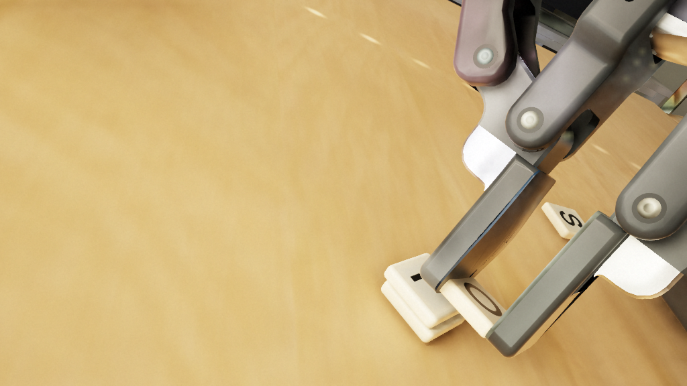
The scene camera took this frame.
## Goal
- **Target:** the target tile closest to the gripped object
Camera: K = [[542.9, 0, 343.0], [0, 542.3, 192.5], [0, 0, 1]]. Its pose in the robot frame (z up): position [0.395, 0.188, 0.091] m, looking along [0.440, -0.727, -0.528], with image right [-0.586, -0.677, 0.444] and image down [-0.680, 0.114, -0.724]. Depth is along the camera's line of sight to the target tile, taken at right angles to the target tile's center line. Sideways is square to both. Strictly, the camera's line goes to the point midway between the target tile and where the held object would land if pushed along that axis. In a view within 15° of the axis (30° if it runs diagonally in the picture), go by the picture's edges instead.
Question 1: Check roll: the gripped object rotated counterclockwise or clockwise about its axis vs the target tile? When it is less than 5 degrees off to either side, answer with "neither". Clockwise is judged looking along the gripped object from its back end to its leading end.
clockwise

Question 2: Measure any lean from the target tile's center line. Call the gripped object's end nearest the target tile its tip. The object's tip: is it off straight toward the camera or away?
Toward, by 17°.

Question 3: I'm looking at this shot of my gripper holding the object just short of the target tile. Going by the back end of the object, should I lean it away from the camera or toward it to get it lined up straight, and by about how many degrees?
Toward the camera, 17°

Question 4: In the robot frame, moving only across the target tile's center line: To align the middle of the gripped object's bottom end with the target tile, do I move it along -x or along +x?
+x

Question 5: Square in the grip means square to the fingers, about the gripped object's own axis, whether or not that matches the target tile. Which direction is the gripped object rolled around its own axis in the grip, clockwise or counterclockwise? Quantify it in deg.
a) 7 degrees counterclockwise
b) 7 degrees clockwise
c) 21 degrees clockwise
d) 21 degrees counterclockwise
b

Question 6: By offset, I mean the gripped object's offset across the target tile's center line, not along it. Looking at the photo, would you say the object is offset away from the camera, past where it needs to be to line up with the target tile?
No

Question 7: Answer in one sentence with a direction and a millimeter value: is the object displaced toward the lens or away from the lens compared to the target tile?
It is displaced 3.0 mm toward the lens.

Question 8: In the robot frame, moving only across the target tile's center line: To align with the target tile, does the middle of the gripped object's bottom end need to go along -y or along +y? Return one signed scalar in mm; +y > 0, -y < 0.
-0.2

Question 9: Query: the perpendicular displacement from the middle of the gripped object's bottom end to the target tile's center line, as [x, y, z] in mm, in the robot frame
[12.4, -0.2, 0.0]

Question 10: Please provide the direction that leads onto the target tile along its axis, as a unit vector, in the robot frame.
[0.00, 0.00, -1.00]

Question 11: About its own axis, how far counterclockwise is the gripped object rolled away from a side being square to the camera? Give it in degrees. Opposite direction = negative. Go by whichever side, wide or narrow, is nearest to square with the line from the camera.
-19

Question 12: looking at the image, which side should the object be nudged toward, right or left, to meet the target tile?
left

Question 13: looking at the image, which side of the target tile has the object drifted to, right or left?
right

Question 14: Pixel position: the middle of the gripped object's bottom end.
(472, 311)

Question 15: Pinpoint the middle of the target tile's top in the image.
(432, 283)

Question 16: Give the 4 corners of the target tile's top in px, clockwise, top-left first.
(387, 264), (429, 250), (475, 301), (436, 321)

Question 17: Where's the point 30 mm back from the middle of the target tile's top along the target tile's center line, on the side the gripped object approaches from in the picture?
(500, 201)

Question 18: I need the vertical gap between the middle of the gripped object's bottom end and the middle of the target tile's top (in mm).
3.8 mm

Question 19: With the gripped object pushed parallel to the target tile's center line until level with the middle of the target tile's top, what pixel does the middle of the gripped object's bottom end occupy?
(463, 320)
